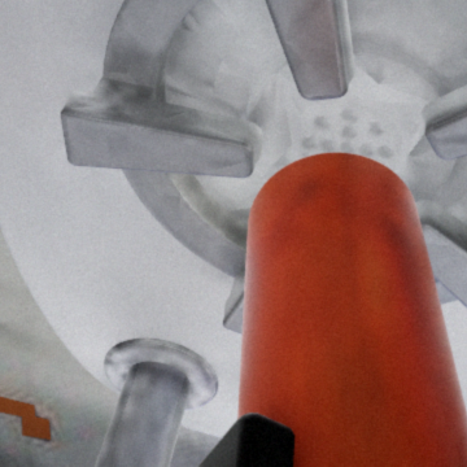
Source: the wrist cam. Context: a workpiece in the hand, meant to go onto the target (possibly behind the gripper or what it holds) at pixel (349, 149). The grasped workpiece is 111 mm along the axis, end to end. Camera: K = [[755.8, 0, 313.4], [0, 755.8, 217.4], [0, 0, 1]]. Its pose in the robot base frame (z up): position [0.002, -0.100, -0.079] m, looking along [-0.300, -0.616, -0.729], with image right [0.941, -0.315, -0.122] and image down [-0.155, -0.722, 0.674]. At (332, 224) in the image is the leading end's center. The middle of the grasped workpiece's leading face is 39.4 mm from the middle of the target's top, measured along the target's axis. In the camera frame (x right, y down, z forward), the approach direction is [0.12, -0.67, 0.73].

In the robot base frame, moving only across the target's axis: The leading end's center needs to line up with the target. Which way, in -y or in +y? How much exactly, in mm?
-y, 9.7 mm
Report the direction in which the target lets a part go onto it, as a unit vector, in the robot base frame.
[0.00, 0.00, -1.00]
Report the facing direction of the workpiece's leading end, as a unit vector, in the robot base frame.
[-0.21, -0.11, -0.97]
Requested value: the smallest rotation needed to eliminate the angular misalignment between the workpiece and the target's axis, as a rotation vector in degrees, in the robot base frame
[6, -12, 0]
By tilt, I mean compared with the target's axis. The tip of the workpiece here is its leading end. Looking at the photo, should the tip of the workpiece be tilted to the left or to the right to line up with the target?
To the right.
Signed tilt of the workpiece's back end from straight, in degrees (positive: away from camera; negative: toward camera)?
-11°
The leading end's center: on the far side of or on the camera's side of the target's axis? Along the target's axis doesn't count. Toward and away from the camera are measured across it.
camera's side
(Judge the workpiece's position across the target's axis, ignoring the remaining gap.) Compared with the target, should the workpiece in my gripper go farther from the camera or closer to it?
It should go farther from the camera.
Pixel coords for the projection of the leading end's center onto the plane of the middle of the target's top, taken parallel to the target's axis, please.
(349, 117)
